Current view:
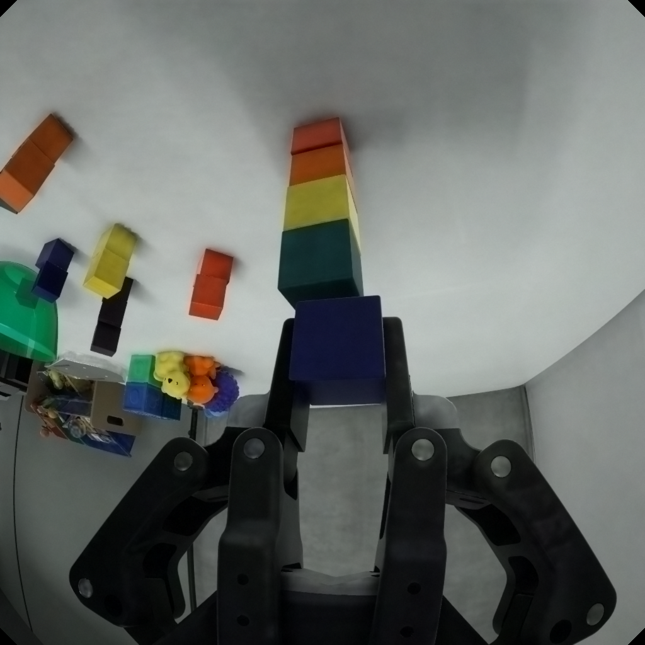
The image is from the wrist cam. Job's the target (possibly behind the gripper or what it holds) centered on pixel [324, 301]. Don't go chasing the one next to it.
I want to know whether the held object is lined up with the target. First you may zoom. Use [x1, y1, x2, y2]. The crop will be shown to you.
[180, 210, 420, 450]
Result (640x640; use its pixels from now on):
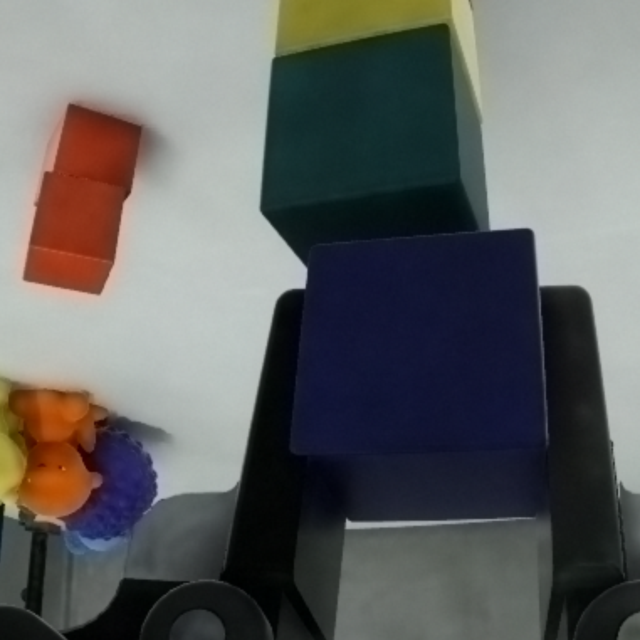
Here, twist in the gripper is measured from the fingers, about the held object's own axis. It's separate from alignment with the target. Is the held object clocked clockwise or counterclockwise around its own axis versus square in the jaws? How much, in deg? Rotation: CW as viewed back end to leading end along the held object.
counterclockwise, 5.0°
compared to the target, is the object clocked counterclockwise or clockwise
clockwise
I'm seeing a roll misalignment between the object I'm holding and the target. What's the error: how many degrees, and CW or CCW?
4.1° CW
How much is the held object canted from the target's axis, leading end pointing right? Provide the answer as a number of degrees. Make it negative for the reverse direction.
+2.7
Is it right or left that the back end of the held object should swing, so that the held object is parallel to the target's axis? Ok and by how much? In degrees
right, 2.7°
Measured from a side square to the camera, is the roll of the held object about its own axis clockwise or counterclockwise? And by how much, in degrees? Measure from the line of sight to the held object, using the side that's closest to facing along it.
counterclockwise, 8.6°
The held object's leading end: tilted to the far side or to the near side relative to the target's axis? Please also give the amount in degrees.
far side, 7.1°
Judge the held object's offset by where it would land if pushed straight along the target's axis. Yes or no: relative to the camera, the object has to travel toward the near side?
No
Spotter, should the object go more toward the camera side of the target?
No
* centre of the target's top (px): (384, 244)
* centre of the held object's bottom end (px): (435, 292)
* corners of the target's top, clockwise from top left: (255, 211), (461, 178), (495, 273), (324, 295)
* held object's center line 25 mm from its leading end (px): (432, 486)
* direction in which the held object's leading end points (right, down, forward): [0.04, -0.85, 0.52]
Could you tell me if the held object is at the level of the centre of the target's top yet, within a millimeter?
no
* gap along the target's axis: 8.5 mm
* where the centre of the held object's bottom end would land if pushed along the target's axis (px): (433, 232)
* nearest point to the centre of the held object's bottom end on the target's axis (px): (384, 303)
